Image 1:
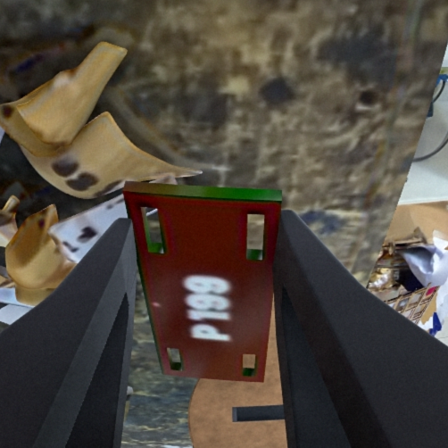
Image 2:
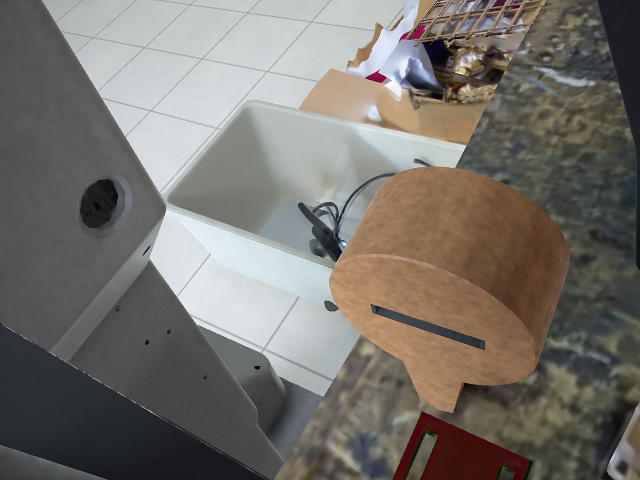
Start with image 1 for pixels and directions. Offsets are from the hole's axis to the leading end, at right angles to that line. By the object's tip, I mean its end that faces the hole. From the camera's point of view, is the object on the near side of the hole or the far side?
The far side.
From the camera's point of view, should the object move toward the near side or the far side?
Toward the near side.
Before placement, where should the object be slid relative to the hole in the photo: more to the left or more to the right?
It should be slid more to the right.
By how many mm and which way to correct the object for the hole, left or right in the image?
22.0 mm right
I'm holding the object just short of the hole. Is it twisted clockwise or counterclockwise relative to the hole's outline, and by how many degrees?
Clockwise, 6 degrees.
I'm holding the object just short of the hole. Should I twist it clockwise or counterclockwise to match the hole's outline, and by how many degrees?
Counterclockwise, 6 degrees.
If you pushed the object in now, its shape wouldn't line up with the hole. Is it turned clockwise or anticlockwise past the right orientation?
It's turned clockwise past it.
